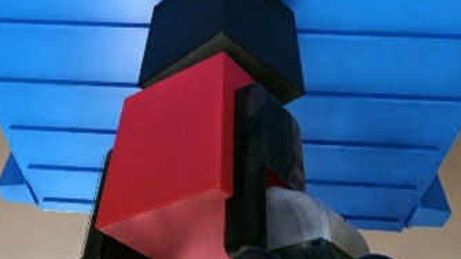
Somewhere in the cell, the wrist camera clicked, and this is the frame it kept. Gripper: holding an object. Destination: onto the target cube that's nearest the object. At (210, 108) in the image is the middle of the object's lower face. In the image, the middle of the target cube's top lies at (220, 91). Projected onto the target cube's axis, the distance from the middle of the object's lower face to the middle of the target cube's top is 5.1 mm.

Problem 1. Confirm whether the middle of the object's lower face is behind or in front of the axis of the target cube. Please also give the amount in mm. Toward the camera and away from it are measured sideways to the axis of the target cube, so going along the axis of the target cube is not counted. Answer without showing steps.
2 mm behind
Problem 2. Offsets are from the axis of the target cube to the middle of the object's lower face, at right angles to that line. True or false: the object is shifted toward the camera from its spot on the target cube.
False
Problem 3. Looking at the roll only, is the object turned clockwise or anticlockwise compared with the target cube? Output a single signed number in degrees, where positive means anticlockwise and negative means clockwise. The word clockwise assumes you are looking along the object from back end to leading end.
-7
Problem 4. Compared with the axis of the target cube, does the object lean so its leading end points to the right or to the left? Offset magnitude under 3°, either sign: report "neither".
neither
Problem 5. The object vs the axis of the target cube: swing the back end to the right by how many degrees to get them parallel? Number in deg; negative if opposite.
0
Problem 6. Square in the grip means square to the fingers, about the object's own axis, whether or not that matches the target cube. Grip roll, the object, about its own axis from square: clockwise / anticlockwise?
clockwise
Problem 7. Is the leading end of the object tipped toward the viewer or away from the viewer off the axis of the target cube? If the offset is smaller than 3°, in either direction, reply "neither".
neither
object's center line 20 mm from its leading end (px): (206, 176)
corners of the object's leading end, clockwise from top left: (123, 97), (223, 49), (296, 119), (200, 155)
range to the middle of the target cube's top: 13.9 cm
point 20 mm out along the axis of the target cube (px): (218, 154)
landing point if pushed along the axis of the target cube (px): (211, 94)
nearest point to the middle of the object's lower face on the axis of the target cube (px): (219, 105)
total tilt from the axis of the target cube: 0°
